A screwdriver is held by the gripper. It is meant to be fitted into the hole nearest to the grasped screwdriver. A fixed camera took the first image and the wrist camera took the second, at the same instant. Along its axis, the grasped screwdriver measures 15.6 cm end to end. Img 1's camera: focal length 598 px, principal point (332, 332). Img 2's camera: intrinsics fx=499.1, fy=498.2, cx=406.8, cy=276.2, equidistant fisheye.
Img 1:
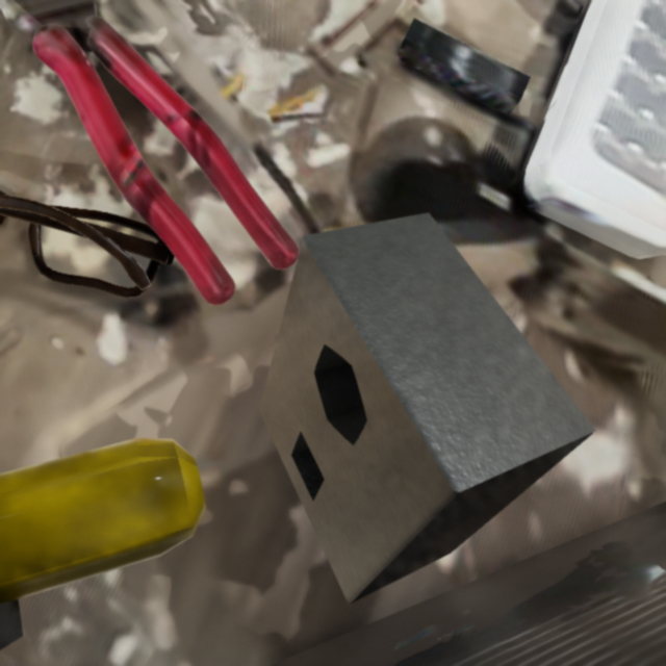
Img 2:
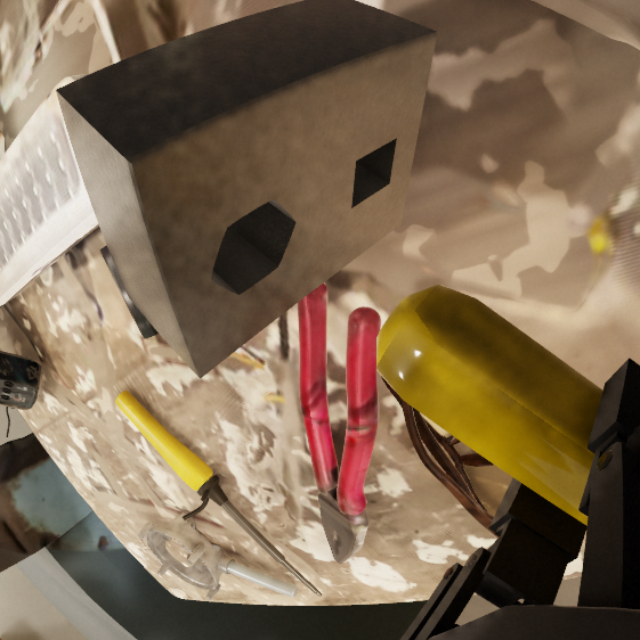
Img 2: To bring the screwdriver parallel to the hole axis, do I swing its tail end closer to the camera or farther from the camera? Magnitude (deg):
8 deg closer

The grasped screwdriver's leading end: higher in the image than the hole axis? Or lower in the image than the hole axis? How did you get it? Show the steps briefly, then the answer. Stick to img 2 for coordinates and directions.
Leading end at (394, 317), hole at (255, 249)
Gap along the axis ≈ 41.5 mm
Pushed straight in, it lands at (261, 216)
Its miss has a component of 29.4 px up in the image
Scale that way ≈ 4.1 px/mm
Offset = 29.4 / 4.1 = 7.2 mm
Final answer: higher

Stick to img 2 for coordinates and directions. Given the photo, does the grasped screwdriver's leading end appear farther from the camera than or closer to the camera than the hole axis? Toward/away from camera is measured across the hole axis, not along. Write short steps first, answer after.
Img 2: leading end at (394, 317), hole at (255, 249)
Img 1: leading end at (200, 483), hole at (338, 394)
Let g be the gap along the axis, d the offset away from img 2's camera, and s the offset downward in img 2
s ≈ -7.2 mm
In img 2 it looks 30.2 mm out along the axis: 0.82 g + 0.57 d + 0.02 s = 30.2
In img 1 it looks 9.7 mm across the axis (down is positive): -0.57 d - 0.82 s = 9.7
Solving: g = 41.6 mm, d = -6.7 mm
Final answer: closer
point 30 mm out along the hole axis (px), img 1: (233, 428)
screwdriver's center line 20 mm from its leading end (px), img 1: (111, 506)
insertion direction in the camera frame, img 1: [0.87, -0.23, 0.43]
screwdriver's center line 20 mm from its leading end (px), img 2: (473, 375)
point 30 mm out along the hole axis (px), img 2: (341, 319)
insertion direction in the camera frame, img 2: [-0.77, -0.55, 0.32]
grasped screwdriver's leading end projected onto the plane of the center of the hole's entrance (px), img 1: (352, 429)
